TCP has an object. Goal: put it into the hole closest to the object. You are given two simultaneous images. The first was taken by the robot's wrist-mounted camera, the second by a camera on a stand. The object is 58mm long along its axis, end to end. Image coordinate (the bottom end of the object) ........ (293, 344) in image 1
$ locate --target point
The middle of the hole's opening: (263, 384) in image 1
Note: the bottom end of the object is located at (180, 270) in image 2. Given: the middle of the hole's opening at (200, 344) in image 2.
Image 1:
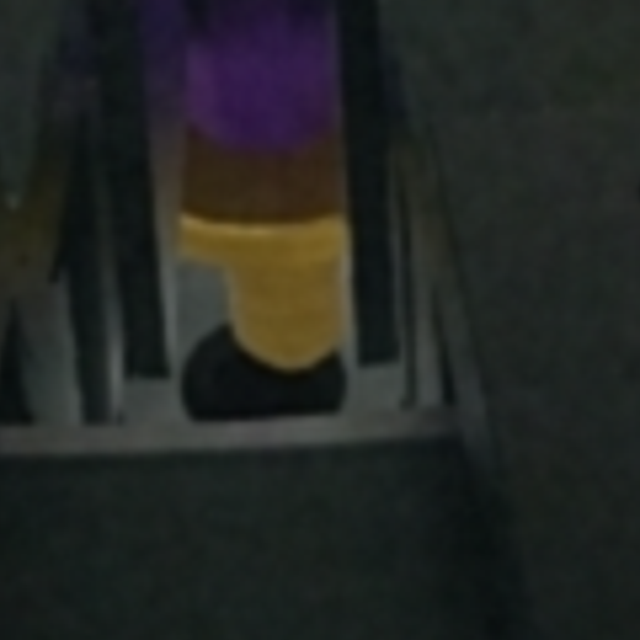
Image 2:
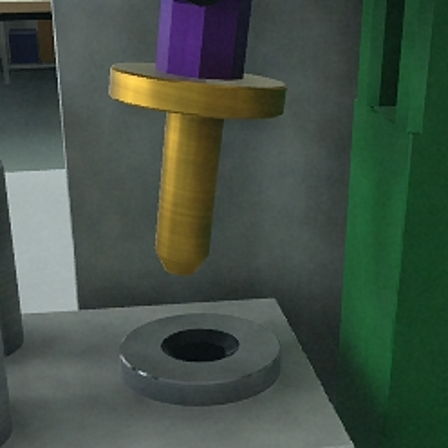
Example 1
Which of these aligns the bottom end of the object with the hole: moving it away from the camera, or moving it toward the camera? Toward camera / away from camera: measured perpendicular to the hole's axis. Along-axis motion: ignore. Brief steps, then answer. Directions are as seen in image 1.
Image 1: lower end at (293, 344), hole at (263, 384)
Image 2: lower end at (180, 270), hole at (200, 344)
Let g be the gap along the axis, d the offset away from image 1's camera, and s the offset to the right in image 1
s ≈ 2.5 mm
In image 1 it looks 2.6 mm out along the axis: 0.47 g + 0.88 d - 0.01 s = 2.6
In image 2 it looks 11.1 mm out along the axis: 0.9 g + 0.22 d - 0.37 s = 11.1
Solving: g = 14.5 mm, d = -4.8 mm
Answer: away
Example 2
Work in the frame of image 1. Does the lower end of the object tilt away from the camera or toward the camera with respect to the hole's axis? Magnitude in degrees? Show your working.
Lower end at (293, 344)
30 mm back along its center line: (266, 63)
If it were straight, that would be at (268, 112)
The difference has a component of 51.2 px away from the camera
At about 13.06 px/mm, that's 51.2 / 13.06 = 3.9 mm
Its top leans asin(3.9 / 30) = 7° that way, so its lower end points toward the camera
Answer: toward, 7°
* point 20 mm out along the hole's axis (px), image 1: (245, 254)
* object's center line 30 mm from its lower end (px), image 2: (200, 58)
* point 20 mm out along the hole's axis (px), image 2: (198, 225)
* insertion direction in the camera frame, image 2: [0.01, 0.89, 0.45]
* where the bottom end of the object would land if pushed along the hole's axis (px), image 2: (182, 357)
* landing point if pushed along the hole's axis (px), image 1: (303, 432)
